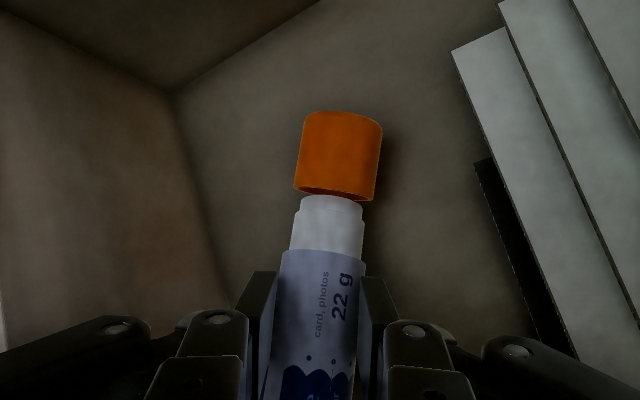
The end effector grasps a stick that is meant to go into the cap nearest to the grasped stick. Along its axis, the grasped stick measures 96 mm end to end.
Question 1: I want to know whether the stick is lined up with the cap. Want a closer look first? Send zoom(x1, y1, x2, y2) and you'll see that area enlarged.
zoom(180, 60, 520, 400)
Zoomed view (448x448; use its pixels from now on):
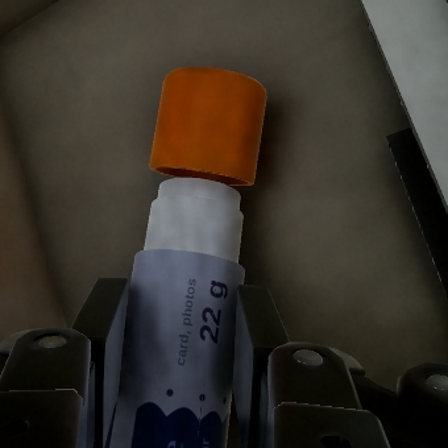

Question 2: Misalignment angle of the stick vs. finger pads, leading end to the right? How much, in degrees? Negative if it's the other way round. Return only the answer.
+5

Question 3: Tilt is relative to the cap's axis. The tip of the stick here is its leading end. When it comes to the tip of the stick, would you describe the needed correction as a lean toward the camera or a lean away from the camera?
Toward

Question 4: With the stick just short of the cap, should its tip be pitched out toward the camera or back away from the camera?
Out toward the camera

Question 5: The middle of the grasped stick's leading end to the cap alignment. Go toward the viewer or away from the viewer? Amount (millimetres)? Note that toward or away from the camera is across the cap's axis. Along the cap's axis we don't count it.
Can't tell exactly from this view: probably between 3.0 mm toward and 11.0 mm away. I'd look again from closer, or from another side.
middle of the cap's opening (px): (201, 176)
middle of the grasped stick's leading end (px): (199, 192)
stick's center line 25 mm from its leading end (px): (186, 291)
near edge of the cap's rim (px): (202, 171)
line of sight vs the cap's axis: 84°
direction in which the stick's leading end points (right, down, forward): [0.14, -0.93, 0.34]
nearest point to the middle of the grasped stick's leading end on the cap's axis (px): (198, 192)
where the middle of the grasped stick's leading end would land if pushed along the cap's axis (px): (202, 176)
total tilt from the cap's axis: 15°
